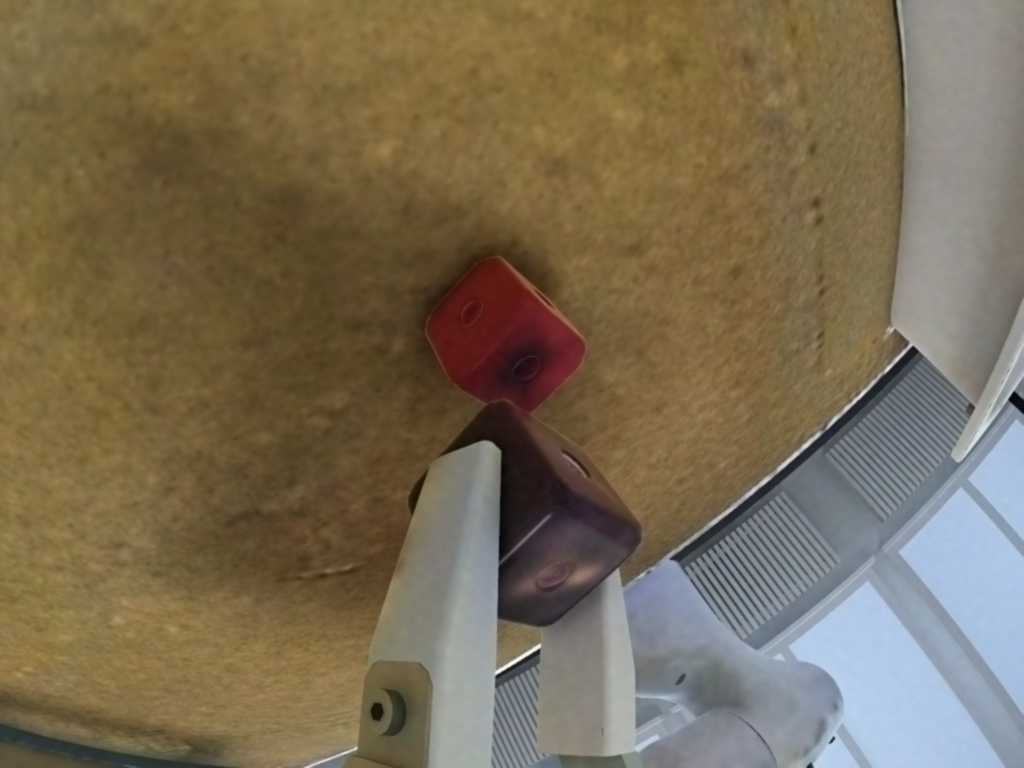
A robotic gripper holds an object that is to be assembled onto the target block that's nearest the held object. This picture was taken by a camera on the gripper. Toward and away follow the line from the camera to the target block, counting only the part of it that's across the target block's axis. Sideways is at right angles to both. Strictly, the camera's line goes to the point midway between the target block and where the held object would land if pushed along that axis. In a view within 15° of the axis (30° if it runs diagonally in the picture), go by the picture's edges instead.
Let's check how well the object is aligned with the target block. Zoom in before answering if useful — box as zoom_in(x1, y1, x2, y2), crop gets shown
zoom_in(170, 260, 670, 760)
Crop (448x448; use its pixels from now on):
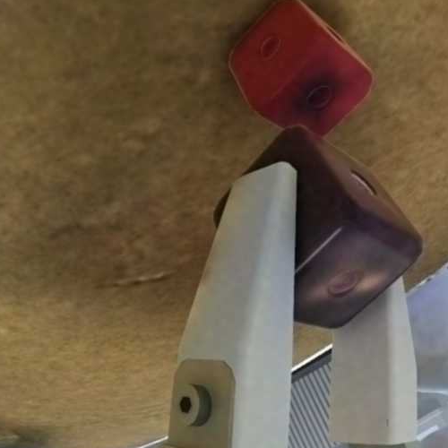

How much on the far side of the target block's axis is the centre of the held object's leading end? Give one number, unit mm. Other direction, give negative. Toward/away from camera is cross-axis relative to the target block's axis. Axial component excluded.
+0.1

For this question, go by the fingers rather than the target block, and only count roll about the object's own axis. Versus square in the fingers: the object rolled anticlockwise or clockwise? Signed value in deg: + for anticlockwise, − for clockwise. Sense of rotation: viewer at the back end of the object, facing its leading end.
+1

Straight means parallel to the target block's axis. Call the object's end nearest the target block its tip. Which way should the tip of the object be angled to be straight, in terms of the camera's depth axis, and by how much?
Toward the camera, 8°

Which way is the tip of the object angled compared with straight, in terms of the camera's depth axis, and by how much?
Away from the camera, 8°

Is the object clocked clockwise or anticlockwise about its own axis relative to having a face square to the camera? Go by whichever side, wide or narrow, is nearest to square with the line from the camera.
anticlockwise
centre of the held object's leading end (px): (291, 187)
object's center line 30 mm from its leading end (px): (335, 266)
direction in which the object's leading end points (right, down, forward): [-0.37, -0.52, 0.77]
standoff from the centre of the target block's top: 23.5 mm
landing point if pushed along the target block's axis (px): (263, 133)
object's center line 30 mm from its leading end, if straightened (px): (337, 273)
